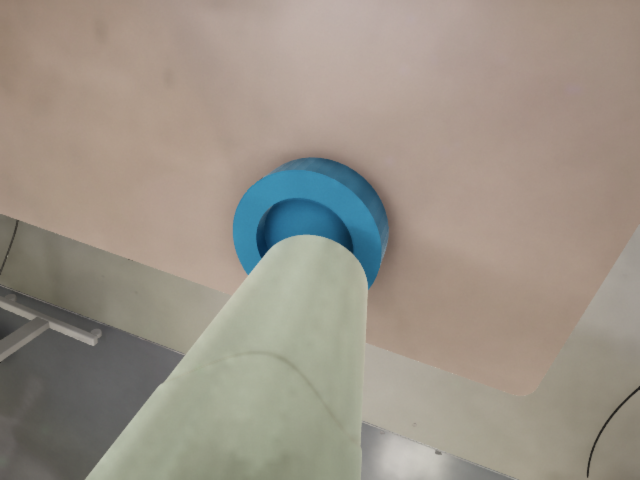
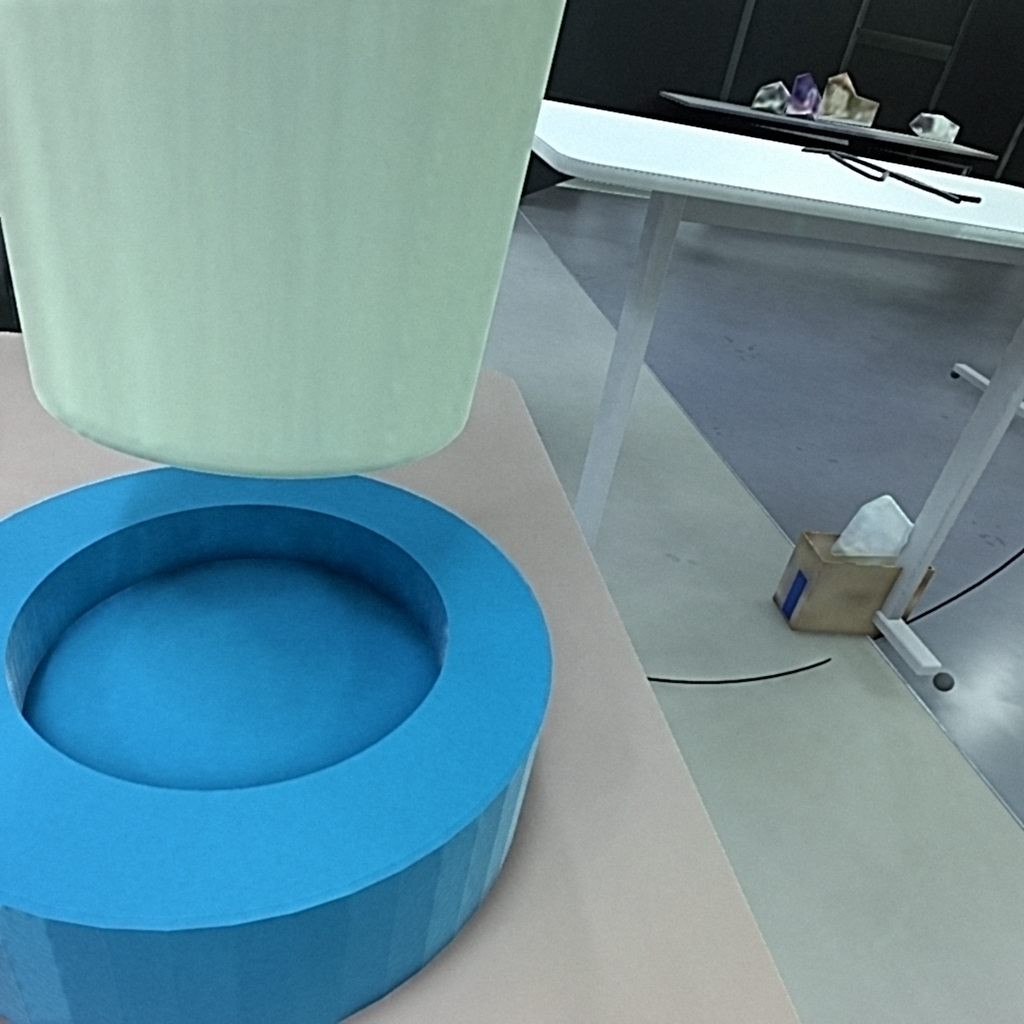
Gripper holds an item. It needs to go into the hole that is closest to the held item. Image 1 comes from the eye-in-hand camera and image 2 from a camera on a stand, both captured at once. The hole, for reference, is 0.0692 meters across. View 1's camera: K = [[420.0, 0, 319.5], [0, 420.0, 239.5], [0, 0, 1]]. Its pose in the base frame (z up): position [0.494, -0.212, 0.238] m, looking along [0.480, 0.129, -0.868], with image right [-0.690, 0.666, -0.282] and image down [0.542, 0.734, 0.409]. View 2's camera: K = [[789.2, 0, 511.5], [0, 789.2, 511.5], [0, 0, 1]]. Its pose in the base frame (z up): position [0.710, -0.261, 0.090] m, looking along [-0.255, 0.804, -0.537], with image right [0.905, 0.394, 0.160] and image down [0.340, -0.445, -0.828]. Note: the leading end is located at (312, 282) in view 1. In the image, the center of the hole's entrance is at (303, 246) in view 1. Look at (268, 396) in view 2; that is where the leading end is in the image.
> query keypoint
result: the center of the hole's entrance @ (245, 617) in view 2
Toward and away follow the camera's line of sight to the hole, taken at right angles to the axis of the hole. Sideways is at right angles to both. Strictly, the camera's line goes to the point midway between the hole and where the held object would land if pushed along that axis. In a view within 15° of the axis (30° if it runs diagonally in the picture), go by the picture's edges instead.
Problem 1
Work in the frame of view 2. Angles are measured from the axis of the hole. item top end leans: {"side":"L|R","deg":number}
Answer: {"side":"R","deg":2}

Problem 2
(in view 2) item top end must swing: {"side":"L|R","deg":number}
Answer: {"side":"L","deg":2}

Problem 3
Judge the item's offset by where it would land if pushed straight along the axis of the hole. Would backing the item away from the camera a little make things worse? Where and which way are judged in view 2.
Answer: Yes

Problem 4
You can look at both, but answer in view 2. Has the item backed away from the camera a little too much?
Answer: Yes

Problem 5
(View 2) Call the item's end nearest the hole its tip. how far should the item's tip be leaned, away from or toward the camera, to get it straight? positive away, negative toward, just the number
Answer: +6°

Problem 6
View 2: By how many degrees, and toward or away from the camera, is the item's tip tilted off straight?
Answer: 6 degrees, toward the camera.
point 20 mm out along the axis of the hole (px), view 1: (293, 259)
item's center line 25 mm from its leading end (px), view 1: (303, 306)
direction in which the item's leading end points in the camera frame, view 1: [0.19, -0.46, 0.87]
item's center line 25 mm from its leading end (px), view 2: (273, 241)
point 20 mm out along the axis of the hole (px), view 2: (242, 520)
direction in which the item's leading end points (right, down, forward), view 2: [-0.17, 0.88, 0.44]
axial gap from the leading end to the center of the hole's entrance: 33 mm
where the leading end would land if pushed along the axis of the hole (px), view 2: (269, 554)
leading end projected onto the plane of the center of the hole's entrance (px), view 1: (327, 258)

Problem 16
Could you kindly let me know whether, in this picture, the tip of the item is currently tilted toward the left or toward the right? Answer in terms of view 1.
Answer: The tip is tilted toward the left.

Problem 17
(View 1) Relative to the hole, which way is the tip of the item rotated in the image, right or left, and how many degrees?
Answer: Left, 6 degrees
